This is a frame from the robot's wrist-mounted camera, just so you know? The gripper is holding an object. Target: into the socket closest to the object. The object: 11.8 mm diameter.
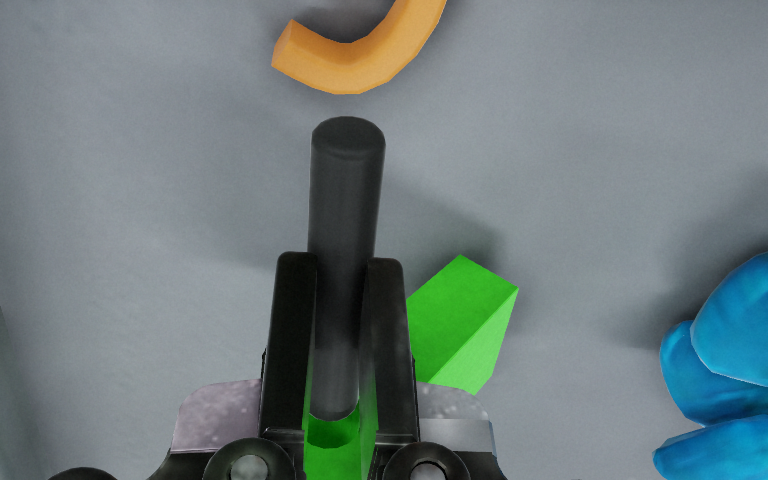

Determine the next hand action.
Shift the object 2 mm to the near side. Then push it straight in.
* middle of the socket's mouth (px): (328, 420)
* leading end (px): (330, 402)
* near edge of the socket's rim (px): (325, 448)
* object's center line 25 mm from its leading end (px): (335, 321)
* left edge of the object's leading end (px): (302, 400)
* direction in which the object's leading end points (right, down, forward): [-0.09, 0.76, 0.64]
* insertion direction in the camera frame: [-0.11, 0.76, 0.65]
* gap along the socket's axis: 3 mm
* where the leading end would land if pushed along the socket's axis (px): (329, 412)
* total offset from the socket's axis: 2 mm
